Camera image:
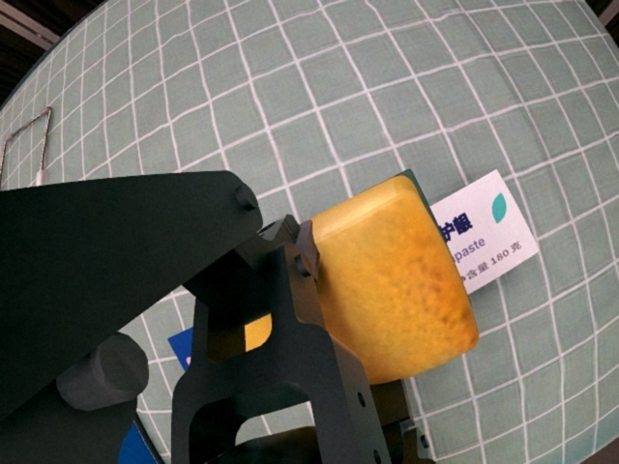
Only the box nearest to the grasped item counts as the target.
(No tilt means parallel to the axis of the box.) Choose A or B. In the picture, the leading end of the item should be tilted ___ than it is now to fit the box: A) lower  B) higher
A
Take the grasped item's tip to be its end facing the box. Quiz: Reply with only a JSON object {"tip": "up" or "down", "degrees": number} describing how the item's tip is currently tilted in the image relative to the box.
{"tip": "up", "degrees": 26.8}
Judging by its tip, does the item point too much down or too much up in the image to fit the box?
up
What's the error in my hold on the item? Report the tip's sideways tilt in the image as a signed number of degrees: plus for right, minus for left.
5.2°
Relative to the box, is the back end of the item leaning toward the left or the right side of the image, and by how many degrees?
Toward the left side, 5.2 degrees
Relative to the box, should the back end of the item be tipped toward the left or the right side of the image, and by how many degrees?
Toward the right side, 5.2 degrees
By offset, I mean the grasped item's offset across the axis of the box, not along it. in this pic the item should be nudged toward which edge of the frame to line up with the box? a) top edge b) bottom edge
b
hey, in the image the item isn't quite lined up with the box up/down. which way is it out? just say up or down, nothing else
up
